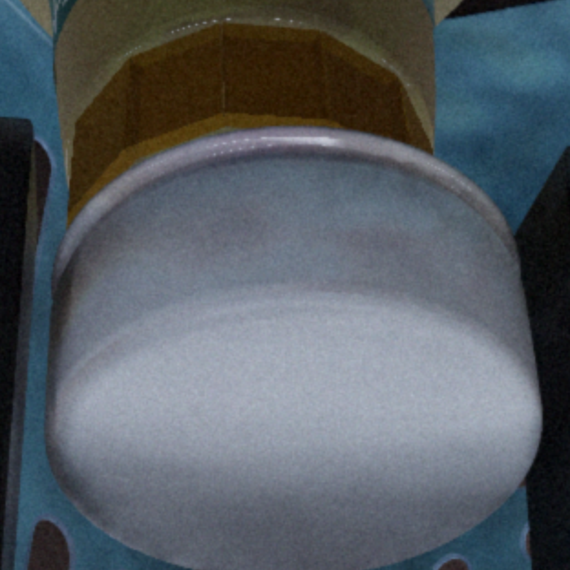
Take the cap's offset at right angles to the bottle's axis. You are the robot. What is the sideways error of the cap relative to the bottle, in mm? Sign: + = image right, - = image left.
+2.6 mm
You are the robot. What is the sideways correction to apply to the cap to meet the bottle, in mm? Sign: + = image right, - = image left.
-2.6 mm
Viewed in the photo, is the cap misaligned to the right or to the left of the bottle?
Right
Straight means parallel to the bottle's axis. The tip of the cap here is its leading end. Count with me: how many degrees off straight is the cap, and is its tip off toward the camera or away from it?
6 degrees, toward the camera.
